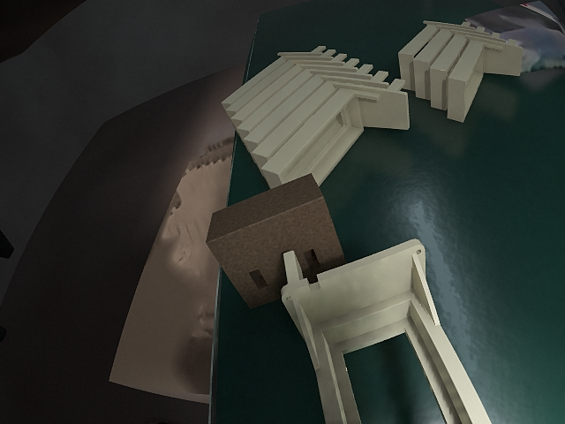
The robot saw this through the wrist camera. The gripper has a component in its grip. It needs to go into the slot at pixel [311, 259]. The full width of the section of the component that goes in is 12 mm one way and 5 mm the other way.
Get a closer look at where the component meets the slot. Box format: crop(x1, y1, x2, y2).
crop(200, 190, 340, 330)
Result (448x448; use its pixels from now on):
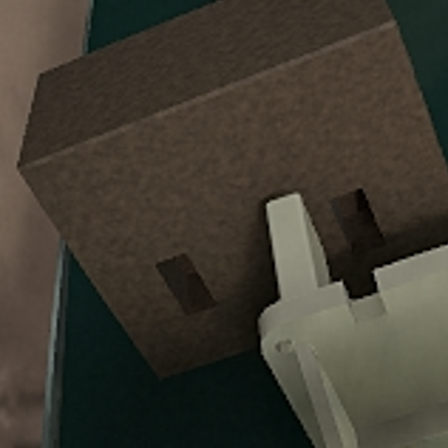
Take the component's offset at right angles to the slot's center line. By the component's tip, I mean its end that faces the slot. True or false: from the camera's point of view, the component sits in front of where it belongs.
True
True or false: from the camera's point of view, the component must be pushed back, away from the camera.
True
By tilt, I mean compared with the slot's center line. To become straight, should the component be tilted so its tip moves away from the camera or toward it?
It should be tilted so its tip moves away from the camera.
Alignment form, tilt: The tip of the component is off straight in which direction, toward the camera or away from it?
The tip is off straight by 2° toward the camera.
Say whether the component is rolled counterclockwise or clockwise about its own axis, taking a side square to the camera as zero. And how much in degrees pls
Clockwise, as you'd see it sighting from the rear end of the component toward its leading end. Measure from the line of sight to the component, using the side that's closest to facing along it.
10 degrees counterclockwise
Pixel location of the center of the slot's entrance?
[357, 223]
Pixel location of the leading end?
[294, 226]
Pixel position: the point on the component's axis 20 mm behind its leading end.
[313, 325]
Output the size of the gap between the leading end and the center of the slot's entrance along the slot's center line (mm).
9.9
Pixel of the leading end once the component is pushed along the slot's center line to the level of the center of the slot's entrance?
[286, 186]
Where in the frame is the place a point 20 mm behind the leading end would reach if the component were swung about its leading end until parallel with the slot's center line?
[314, 321]
